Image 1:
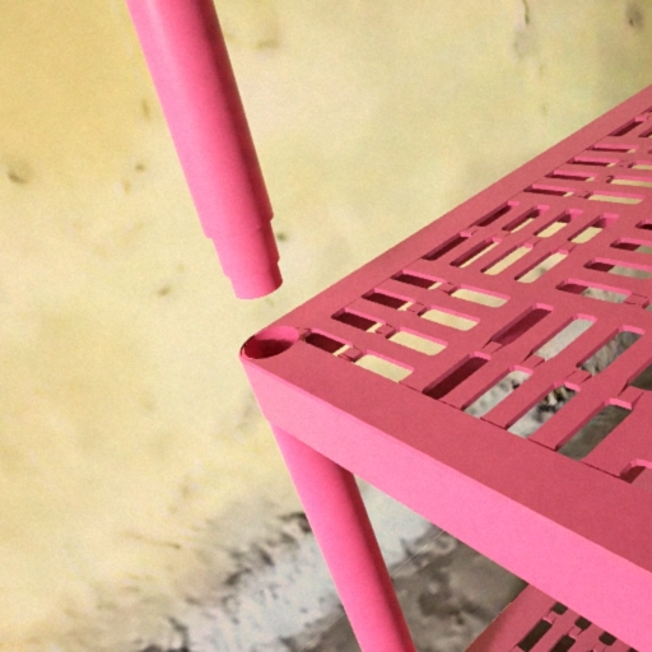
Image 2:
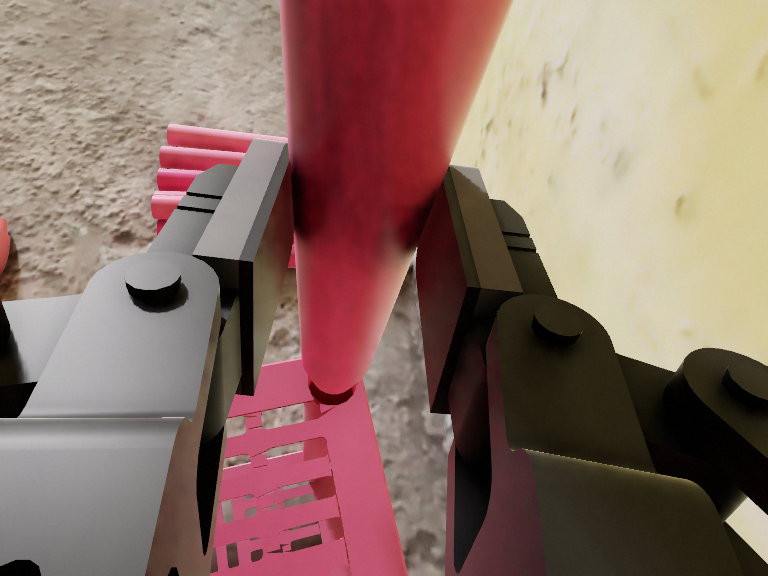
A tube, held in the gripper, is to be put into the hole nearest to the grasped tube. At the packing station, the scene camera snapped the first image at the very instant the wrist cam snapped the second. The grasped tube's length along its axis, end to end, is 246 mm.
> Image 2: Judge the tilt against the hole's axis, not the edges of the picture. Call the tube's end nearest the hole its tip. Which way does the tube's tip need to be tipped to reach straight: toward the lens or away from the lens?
Toward the lens, by 3°.

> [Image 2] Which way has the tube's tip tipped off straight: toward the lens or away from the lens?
Away from the lens, by 3°.

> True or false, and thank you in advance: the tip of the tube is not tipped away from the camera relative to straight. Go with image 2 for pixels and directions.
False

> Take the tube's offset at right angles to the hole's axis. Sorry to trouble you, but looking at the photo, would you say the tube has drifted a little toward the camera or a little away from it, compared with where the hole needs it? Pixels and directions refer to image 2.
toward

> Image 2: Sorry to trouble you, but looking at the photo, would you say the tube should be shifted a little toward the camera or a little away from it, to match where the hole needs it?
away

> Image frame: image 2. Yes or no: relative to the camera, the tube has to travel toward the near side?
No
